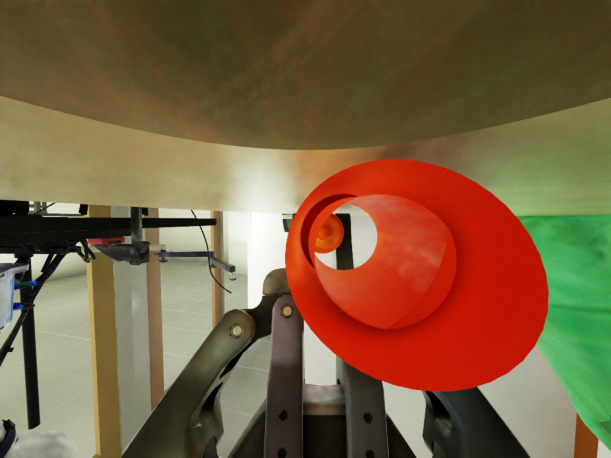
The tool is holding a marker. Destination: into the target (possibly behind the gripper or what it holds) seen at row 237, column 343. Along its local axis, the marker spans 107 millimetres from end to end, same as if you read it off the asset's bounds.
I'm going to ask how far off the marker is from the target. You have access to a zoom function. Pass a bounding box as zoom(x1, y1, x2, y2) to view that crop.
zoom(260, 150, 410, 300)
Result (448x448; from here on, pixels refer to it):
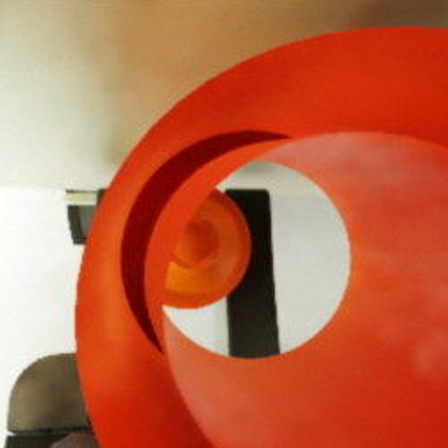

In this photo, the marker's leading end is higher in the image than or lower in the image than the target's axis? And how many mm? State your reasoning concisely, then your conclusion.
Leading end at [195, 242], target at [249, 260]
Gap along the axis ≈ 25.0 mm
Pushed straight in, it lands at [214, 262]
Its miss has a component of 2.3 px toward the bottom of the picture
Scale that way ≈ 16.15 px/mm
Offset = 2.3 / 16.15 = 0.1 mm
Final answer: Lower, 0.1 mm

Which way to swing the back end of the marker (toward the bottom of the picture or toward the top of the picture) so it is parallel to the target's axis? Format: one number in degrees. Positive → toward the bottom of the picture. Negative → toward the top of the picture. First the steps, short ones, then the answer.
Leading end at [195, 242]
50 mm back along its center line: [177, 248]
If it were straight, that would be at [181, 228]
The difference has a component of 19.7 px toward the bottom of the picture
At about 5.46 px/mm, that's 19.7 / 5.46 = 3.6 mm
Its back end leans asin(3.6 / 50) = 4° that way, so its leading end points toward the top of the picture
Final answer: -4

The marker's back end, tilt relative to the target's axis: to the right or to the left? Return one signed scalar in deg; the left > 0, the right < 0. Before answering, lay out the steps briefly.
Leading end at [195, 242]
50 mm back along its center line: [177, 248]
If it were straight, that would be at [181, 228]
The difference has a component of 3.7 px to the left
At about 5.47 px/mm, that's 3.7 / 5.47 = 0.7 mm
Its back end leans asin(0.7 / 50) = 1° that way, so its leading end points to the right
Final answer: 1

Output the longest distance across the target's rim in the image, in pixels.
200 px

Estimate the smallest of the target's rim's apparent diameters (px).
195 px

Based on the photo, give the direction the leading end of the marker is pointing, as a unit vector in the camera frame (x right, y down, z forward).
[-0.03, -0.03, -1.00]
